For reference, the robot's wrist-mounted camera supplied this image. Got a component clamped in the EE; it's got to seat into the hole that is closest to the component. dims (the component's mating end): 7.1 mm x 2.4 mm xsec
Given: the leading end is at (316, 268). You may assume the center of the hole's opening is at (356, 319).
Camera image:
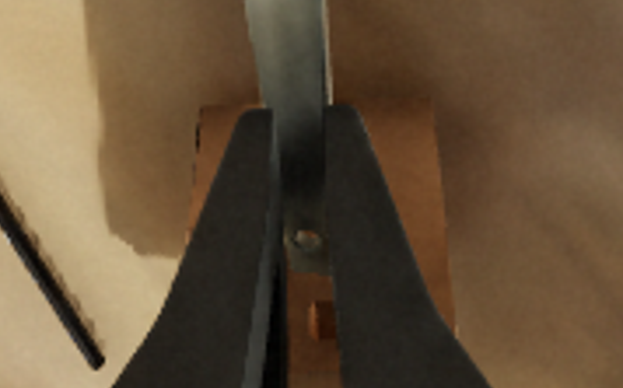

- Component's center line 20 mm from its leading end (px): (301, 129)
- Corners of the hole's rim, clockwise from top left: (309, 302), (402, 298), (405, 337), (309, 340)
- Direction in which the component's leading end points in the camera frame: [0.07, 0.82, 0.57]
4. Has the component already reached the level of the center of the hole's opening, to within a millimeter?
No
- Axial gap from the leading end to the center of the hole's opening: 6.8 mm
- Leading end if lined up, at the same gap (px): (354, 276)
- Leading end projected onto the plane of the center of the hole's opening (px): (319, 311)
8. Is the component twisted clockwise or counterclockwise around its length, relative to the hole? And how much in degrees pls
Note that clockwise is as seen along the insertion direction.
13° clockwise
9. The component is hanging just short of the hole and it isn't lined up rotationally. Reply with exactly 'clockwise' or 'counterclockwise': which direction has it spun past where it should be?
clockwise
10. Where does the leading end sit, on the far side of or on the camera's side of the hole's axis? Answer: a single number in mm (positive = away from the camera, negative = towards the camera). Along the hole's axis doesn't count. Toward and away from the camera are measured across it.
1.6
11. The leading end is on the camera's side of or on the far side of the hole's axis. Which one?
Far side
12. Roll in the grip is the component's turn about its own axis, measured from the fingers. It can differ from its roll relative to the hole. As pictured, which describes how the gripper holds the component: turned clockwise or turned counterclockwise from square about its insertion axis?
It's held turned clockwise from square.
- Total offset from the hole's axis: 4.4 mm
